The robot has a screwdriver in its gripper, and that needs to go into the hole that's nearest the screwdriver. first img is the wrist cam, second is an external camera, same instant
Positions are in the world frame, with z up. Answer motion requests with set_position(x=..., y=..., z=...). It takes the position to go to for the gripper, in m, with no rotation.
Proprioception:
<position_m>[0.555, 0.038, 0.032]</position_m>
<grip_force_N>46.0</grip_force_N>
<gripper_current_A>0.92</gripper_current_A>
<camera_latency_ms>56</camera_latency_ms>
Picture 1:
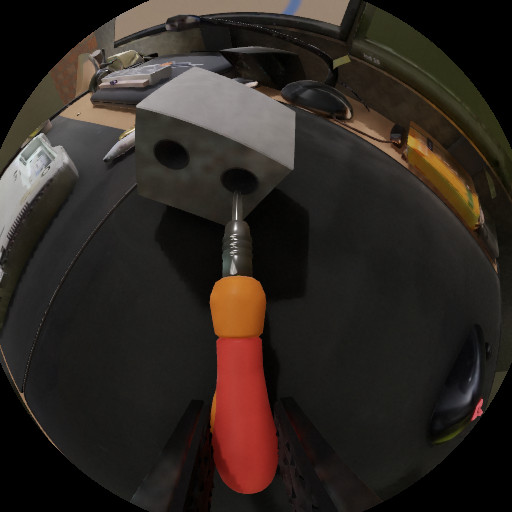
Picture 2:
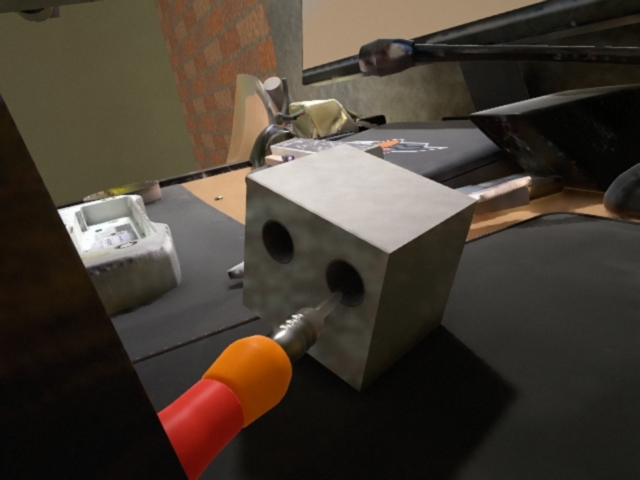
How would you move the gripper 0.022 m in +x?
set_position(x=0.577, y=0.038, z=0.032)

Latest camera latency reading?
56 ms
